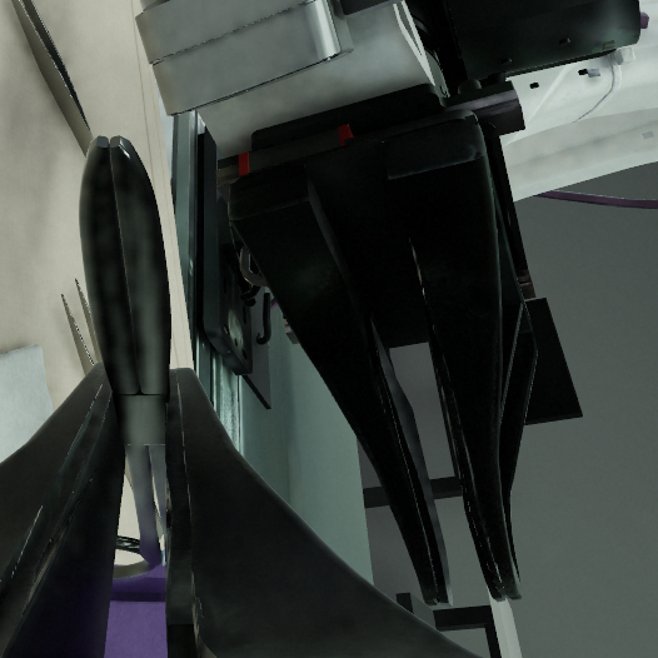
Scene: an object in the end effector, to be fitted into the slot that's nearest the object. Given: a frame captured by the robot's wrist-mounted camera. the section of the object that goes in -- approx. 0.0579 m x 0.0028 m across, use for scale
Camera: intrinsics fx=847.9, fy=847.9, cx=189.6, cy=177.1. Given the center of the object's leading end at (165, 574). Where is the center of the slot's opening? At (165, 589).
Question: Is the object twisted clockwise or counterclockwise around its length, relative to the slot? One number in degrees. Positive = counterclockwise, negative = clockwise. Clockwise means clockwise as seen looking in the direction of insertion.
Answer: 1

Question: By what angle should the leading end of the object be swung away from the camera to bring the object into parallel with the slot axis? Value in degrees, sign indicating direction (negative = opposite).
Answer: -3

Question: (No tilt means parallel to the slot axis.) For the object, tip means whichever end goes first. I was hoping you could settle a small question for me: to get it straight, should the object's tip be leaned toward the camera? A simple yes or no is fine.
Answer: Yes

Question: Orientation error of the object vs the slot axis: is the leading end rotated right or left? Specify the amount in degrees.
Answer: right, 1°

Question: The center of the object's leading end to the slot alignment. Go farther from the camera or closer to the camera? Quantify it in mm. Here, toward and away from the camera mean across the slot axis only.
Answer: farther, 4.7 mm

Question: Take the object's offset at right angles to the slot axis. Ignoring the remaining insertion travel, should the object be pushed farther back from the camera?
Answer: Yes.

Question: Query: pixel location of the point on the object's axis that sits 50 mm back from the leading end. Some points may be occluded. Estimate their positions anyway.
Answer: (157, 509)

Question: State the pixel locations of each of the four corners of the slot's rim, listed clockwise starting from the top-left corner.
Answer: (54, 574), (277, 580), (278, 605), (51, 599)

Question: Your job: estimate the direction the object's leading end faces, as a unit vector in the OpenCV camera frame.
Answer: [0.01, 0.62, 0.78]

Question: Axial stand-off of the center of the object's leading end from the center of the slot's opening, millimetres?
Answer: 28.5 mm

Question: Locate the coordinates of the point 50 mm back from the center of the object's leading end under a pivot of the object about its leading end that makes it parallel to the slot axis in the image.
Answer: (163, 494)

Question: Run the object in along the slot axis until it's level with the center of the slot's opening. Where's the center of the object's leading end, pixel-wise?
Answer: (166, 608)
